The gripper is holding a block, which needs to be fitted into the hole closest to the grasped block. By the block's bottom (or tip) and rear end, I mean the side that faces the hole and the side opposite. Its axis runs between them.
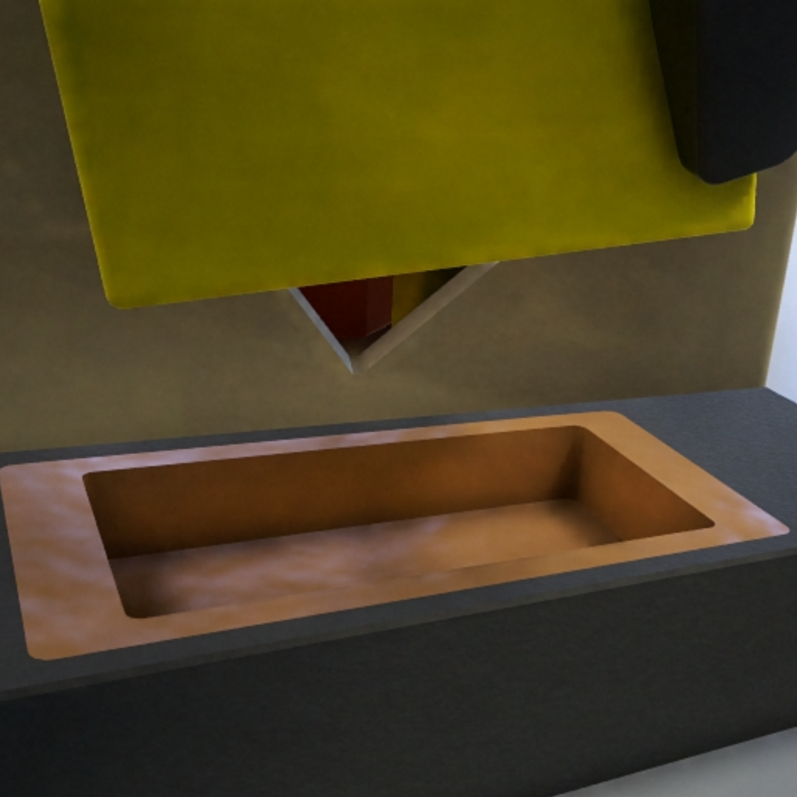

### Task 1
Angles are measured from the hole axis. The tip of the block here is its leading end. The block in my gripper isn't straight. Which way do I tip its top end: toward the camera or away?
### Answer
Away from the camera.

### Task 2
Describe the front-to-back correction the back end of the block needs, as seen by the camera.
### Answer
Leaning away from the camera

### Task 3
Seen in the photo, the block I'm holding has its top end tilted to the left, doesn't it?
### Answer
Yes
